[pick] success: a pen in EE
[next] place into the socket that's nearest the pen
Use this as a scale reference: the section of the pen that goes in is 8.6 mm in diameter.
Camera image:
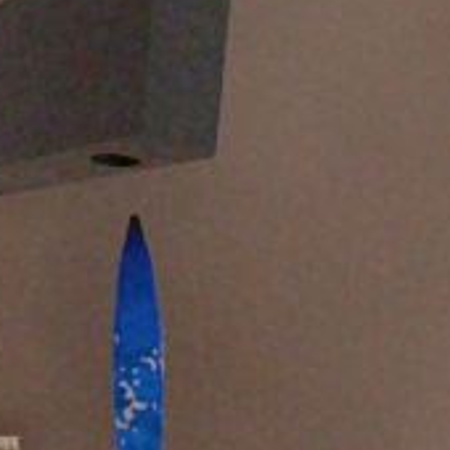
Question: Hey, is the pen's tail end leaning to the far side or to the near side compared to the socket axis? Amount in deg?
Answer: Far side, 1°

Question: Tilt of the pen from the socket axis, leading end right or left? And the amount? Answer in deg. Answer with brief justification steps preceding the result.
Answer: Leading end at (134, 214)
30 mm back along its center line: (137, 367)
If it were straight, that would be at (123, 367)
The difference has a component of 13.6 px right
At about 4.74 px/mm, that's 13.6 / 4.74 = 2.9 mm
Its tail end leans asin(2.9 / 30) = 6° that way, so its leading end points left
Final answer: Left, 6°

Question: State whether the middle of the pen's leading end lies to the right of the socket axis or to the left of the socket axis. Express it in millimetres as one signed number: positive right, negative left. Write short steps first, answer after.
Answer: Leading end at (134, 214), socket at (115, 160)
Gap along the axis ≈ 9.9 mm
Pushed straight in, it lands at (138, 160)
Its miss has a component of 23.0 px right
Scale that way ≈ 5.06 px/mm
Offset = 23.0 / 5.06 = 4.5 mm
Final answer: 4.5
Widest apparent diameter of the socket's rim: 51 px
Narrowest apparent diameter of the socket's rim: 12 px
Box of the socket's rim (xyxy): [89, 153, 140, 166]
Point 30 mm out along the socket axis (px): (105, 316)
